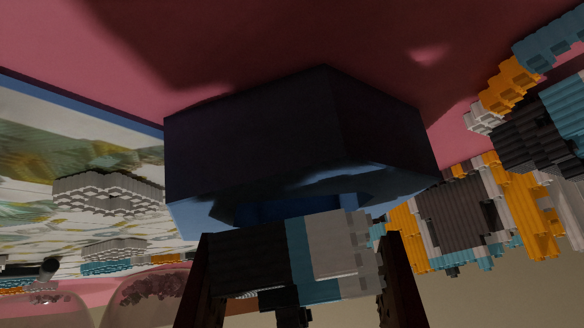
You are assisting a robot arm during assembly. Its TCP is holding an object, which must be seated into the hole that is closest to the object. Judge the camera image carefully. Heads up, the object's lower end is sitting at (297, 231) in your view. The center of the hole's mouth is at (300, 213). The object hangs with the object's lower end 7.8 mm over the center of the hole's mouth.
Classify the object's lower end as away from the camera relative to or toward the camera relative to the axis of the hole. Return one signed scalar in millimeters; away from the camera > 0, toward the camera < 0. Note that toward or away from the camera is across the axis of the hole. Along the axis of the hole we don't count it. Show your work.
Leading end at (297, 231), hole at (300, 213)
Gap along the axis ≈ 7.8 mm
Pushed straight in, it lands at (294, 208)
Its miss has a component of 6.0 px toward the camera
Scale that way ≈ 0.67 px/mm
Offset = 6.0 / 0.67 = 9.0 mm
Final answer: -9.0

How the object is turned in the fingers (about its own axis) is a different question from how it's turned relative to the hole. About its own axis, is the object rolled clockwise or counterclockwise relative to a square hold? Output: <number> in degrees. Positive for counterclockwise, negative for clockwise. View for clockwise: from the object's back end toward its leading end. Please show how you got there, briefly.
Across its leading end, its midline runs from (230, 243) to (368, 218)
Square in the fingers, that would run from (228, 242) to (367, 220)
So it's rolled about 7° counterclockwise
Final answer: +7

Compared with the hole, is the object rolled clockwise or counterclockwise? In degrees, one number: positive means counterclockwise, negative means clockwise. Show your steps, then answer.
Across its leading end, its midline runs from (230, 243) to (368, 218)
Matched to the hole, that would run from (226, 238) to (362, 224)
So it's rolled about 21° counterclockwise
Final answer: +21

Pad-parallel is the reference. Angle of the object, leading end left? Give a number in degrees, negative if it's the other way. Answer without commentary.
+8

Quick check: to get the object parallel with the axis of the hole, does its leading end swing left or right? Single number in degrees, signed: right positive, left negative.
-1

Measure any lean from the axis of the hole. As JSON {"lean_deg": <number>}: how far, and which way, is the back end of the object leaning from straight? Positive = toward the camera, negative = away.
{"lean_deg": 2}

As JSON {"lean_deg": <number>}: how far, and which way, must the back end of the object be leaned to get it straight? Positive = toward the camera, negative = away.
{"lean_deg": -2}

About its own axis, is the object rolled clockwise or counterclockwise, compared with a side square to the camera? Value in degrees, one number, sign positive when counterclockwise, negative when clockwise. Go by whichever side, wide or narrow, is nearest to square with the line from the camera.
+7

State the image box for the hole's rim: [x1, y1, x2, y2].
[233, 192, 372, 229]

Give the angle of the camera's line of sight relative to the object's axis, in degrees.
78°

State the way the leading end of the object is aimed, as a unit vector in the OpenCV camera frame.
[-0.15, -0.91, 0.39]

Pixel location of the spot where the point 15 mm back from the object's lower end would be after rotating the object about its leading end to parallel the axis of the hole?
(305, 278)
